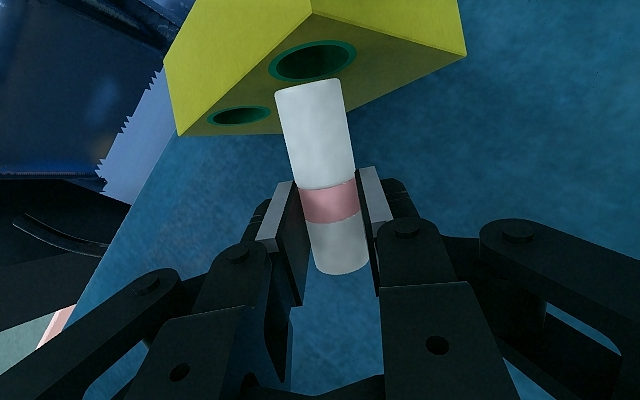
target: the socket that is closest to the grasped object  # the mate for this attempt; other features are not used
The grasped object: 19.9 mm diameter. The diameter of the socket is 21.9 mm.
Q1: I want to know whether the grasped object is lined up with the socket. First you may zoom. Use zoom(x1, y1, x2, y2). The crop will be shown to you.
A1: zoom(170, 0, 530, 360)
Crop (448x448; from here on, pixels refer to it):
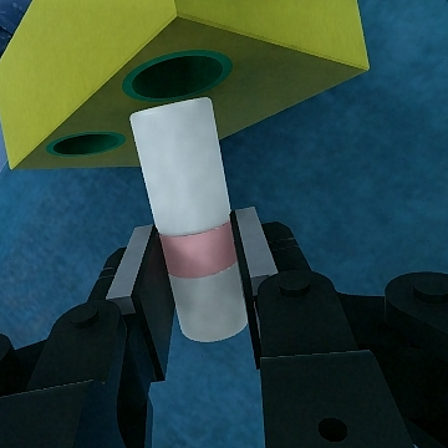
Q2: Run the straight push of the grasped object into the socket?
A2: Not yet. Tilt the grasped object's back end 17° toward the camera, pivoting on its leading end. Shift the grasped object 3.0 mm right. Then slide it straight in.
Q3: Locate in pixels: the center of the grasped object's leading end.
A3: (169, 105)
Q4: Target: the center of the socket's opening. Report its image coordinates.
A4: (177, 79)
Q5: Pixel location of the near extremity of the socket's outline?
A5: (174, 57)
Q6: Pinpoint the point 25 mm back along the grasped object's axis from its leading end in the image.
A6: (190, 206)
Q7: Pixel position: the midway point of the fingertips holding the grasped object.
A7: (201, 260)
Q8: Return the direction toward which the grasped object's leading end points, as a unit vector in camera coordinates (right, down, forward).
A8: [-0.20, -0.93, -0.31]
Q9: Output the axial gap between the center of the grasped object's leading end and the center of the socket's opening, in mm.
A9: 5.7
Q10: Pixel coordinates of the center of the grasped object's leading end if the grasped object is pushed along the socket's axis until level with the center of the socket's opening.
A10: (165, 82)
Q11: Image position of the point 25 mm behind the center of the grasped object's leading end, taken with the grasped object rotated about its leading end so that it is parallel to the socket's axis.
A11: (189, 208)
